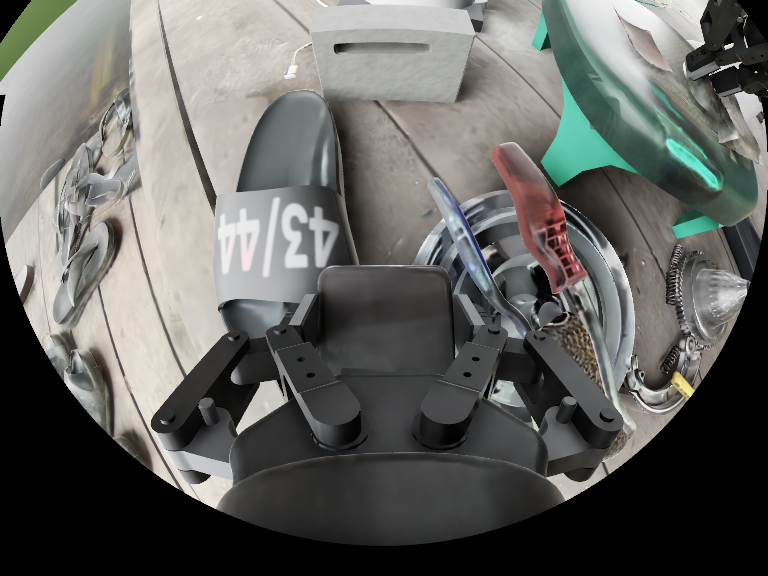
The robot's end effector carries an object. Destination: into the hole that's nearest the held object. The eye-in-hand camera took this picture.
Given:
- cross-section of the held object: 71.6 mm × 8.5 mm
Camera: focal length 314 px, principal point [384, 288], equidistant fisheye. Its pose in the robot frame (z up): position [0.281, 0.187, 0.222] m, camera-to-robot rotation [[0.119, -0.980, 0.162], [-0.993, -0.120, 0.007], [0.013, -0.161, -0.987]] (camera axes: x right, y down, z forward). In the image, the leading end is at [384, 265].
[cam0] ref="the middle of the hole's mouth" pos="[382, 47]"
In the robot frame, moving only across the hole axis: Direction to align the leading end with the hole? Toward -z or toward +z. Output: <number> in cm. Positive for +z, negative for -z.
0.69
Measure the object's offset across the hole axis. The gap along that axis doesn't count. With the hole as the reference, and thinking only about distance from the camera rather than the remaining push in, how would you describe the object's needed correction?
Closer to the camera
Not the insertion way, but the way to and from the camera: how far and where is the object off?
6.9 mm too far from the camera
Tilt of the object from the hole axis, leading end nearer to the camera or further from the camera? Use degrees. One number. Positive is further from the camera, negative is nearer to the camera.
7
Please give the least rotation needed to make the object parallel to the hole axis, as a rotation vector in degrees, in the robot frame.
[1, -7, 0]
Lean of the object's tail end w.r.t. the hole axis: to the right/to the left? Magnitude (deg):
0 degrees
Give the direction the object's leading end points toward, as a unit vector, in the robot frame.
[0.98, 0.12, -0.12]
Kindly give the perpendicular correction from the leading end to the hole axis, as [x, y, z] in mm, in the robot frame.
[0.0, 0.0, 6.9]
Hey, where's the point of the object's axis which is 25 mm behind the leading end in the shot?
[384, 311]
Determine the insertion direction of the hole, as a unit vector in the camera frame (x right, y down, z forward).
[-0.01, -0.99, 0.16]
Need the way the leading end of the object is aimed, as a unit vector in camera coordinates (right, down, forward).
[-0.01, -0.96, 0.28]
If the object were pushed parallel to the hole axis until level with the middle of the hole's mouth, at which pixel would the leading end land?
[382, 54]
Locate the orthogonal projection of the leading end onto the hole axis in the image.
[384, 262]
